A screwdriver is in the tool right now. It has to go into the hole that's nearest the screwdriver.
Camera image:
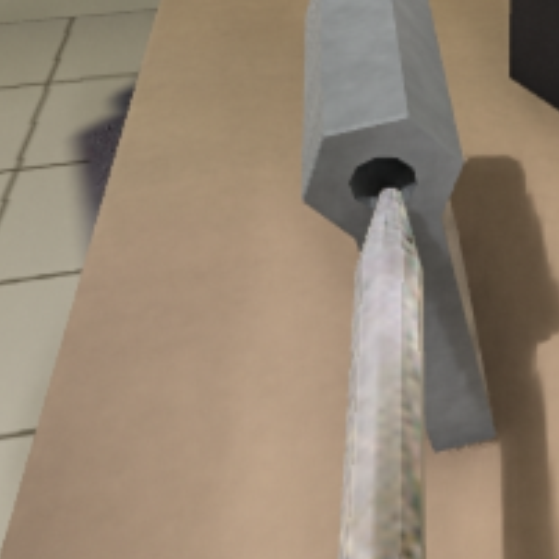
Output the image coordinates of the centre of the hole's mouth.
(383, 183)

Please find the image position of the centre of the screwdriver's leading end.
(391, 195)

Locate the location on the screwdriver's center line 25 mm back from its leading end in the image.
(386, 456)

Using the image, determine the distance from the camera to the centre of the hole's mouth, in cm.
8.4 cm

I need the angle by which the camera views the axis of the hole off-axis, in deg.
38°

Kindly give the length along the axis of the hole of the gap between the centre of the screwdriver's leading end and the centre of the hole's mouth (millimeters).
1.7 mm

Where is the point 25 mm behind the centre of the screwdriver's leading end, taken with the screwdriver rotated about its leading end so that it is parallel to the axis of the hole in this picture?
(415, 426)

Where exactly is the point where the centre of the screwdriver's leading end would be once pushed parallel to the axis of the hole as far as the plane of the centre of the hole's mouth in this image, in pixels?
(389, 183)

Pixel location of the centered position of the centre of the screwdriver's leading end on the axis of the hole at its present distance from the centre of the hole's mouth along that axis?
(384, 195)

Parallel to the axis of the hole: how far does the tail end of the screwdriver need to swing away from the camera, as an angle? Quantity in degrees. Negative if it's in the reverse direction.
-8

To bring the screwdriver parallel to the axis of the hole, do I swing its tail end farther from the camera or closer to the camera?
Closer

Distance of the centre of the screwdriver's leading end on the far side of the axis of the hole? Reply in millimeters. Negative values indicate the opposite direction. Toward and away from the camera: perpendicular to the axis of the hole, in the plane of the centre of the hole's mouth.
0.1

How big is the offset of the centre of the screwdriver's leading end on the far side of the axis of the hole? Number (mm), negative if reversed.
0.1

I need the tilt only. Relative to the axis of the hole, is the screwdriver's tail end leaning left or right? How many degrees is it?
Left, 5°

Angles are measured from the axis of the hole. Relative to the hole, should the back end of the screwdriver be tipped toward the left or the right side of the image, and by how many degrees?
Toward the right side, 5 degrees
